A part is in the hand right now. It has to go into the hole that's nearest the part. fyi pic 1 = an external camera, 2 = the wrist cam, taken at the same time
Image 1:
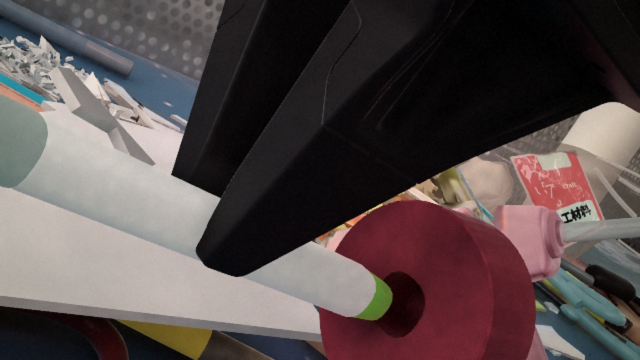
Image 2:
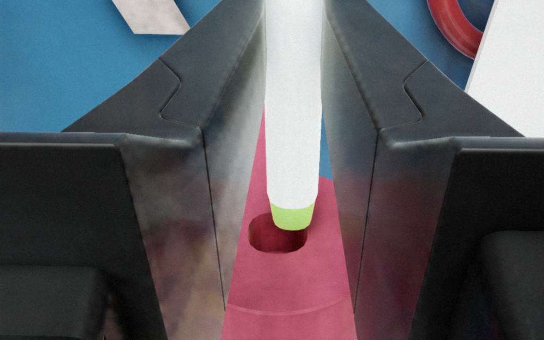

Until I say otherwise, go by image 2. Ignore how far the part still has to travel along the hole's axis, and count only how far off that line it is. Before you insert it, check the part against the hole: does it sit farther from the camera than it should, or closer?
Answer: Farther
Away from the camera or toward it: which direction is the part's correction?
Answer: Toward the camera.
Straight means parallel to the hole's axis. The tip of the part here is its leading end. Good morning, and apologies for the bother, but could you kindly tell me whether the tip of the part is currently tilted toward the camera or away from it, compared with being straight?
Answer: Away
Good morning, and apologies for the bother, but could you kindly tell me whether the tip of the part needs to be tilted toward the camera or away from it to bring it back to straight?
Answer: Toward
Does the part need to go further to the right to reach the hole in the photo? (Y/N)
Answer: N
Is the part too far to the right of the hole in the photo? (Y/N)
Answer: Y
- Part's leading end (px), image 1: [376, 300]
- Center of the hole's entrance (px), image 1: [397, 304]
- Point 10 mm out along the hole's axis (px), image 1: [370, 299]
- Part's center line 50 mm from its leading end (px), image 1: [233, 239]
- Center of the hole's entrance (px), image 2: [277, 232]
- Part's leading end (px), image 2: [292, 217]
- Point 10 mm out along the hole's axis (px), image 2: [277, 200]
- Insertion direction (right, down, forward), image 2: [0.01, 0.79, 0.61]
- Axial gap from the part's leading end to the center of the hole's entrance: 3.0 mm
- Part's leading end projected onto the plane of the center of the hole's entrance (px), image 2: [292, 226]
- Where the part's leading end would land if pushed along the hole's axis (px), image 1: [384, 301]
